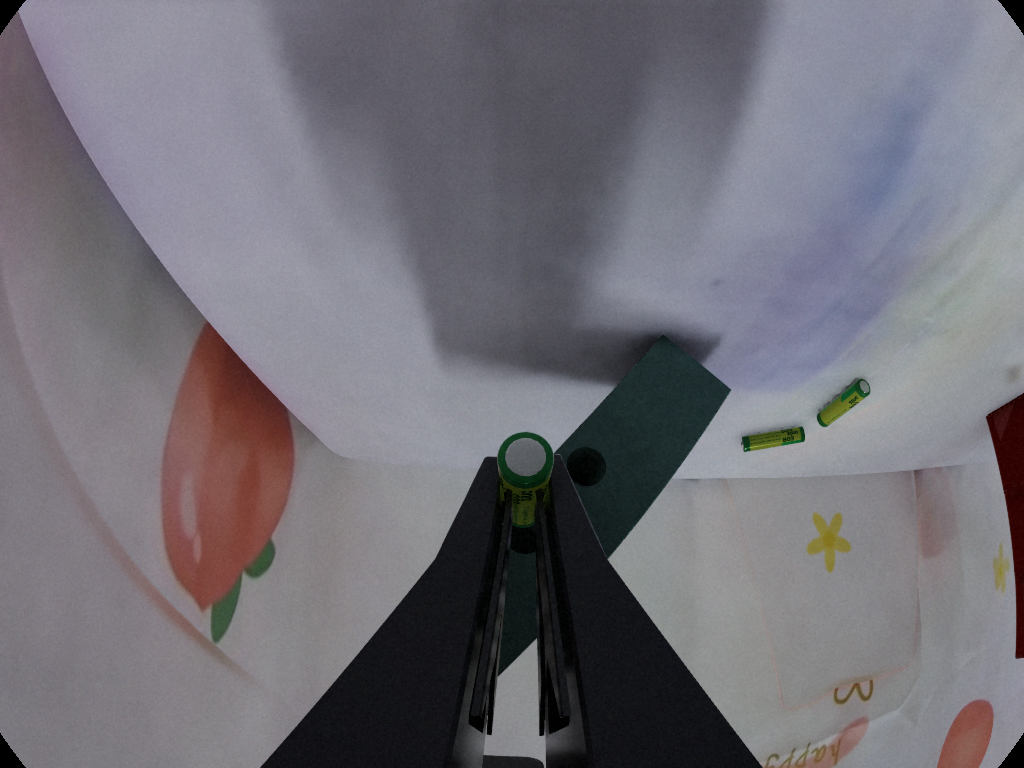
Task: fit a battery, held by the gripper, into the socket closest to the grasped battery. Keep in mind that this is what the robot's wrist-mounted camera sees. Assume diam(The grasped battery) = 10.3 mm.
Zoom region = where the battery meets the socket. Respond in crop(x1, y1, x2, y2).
crop(450, 440, 590, 580)
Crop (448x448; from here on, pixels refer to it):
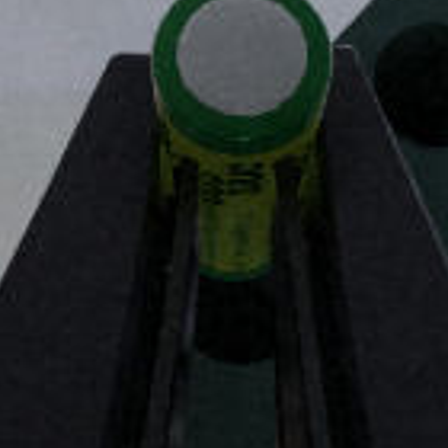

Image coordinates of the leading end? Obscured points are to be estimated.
[232, 225]

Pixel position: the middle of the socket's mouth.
[240, 295]

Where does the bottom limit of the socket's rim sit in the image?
[241, 364]

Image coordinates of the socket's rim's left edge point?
[170, 295]

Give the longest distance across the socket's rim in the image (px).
140 px

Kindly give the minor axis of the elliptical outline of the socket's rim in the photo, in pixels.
135 px

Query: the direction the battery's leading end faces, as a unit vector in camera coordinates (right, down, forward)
[0.01, 0.50, 0.87]

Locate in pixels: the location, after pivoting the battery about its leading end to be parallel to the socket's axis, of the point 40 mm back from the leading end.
[289, 90]

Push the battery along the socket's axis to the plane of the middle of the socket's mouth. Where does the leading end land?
[222, 249]

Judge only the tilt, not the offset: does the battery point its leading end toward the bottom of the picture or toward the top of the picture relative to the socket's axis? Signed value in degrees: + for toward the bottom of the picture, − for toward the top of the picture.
1

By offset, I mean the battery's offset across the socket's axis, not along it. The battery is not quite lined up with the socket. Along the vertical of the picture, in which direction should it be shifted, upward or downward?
Downward

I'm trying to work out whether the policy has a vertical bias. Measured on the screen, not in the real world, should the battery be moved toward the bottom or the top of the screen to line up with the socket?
Bottom

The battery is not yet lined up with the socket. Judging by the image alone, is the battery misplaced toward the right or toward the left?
Toward the left

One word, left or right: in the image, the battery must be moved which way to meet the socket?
right

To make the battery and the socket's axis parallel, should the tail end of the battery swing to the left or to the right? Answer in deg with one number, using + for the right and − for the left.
4

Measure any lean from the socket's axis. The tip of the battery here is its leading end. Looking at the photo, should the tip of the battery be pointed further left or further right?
It should be pointed further left.
